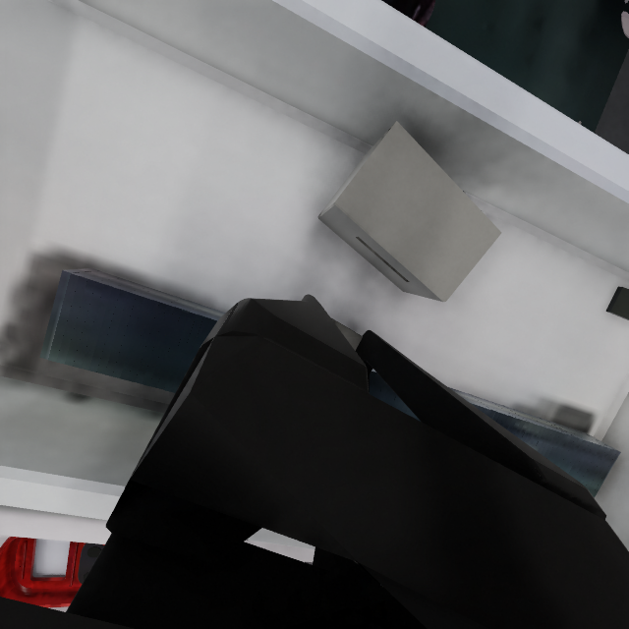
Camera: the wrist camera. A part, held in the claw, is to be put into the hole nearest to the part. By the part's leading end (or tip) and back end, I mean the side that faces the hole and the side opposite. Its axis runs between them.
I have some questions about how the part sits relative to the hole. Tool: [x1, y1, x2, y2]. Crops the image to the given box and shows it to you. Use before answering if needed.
[310, 200, 500, 390]
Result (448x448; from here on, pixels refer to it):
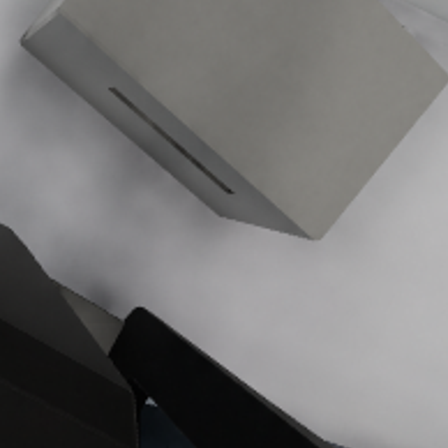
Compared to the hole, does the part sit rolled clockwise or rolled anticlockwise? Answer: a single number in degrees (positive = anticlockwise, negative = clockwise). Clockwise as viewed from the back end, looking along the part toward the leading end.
12
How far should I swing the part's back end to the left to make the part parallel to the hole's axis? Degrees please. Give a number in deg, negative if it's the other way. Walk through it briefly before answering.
Leading end at (59, 283)
10 mm back along its center line: (31, 332)
If it were straight, that would be at (25, 327)
The difference has a component of 7.8 px to the right
At about 5.59 px/mm, that's 7.8 / 5.59 = 1.4 mm
Its back end leans asin(1.4 / 10) = 8° that way, so its leading end points to the left
Answer: 8
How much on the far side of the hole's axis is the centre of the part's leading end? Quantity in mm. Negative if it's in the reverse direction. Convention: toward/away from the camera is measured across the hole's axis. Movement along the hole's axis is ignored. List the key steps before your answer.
Leading end at (59, 283), hole at (172, 142)
Gap along the axis ≈ 31.4 mm
Pushed straight in, it lands at (169, 143)
Its miss has a component of 3.4 px further from the camera
Scale that way ≈ 1.36 px/mm
Offset = 3.4 / 1.36 = 2.5 mm
Answer: 2.5
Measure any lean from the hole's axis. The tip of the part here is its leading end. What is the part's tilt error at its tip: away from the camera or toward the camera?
The tip is off by 7° away from the camera.
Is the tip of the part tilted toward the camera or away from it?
away
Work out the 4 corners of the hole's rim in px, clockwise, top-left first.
(107, 88), (113, 86), (235, 194), (226, 192)
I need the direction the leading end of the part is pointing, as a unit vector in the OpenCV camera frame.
[0.50, -0.86, 0.07]
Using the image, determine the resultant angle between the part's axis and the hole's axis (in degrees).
11 deg
